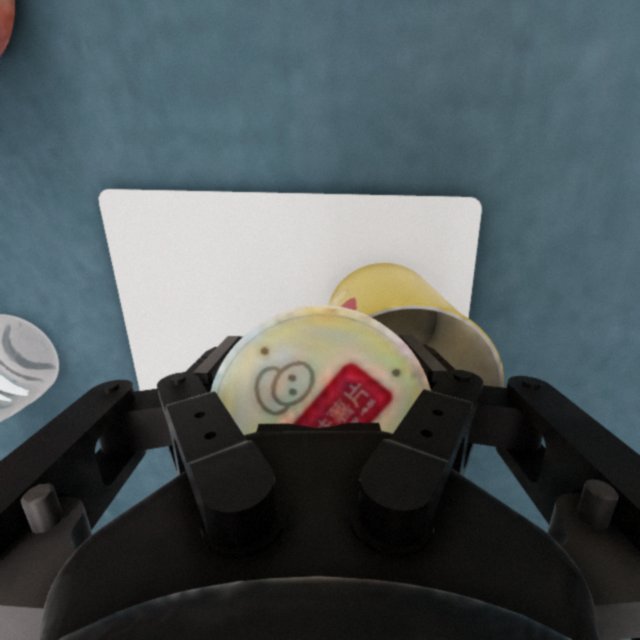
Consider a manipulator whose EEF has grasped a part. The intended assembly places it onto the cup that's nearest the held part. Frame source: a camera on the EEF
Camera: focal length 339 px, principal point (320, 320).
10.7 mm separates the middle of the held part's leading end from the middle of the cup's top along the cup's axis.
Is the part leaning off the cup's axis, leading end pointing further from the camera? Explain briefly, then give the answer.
If it were straight, the part would be seen about 34° from end-on
It's seen about 22° from end-on
Its back end leans 34 - 22 = 12° nearer to the camera, so its leading end points further from the camera
=> yes
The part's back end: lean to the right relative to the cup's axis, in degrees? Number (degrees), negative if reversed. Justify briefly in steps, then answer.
Leading end at (320, 409)
10 mm back along its center line: (321, 422)
If it were straight, that would be at (318, 428)
The difference has a component of 3.2 px to the right
At about 3.21 px/mm, that's 3.2 / 3.21 = 1.0 mm
Its back end leans asin(1.0 / 10) = 6° that way, so its leading end points to the left
=> +6
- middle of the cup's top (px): (407, 393)
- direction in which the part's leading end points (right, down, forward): [-0.01, -0.13, 0.99]
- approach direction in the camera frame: [0.06, -0.33, 0.94]
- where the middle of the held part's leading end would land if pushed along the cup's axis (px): (322, 392)
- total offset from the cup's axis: 30.9 mm
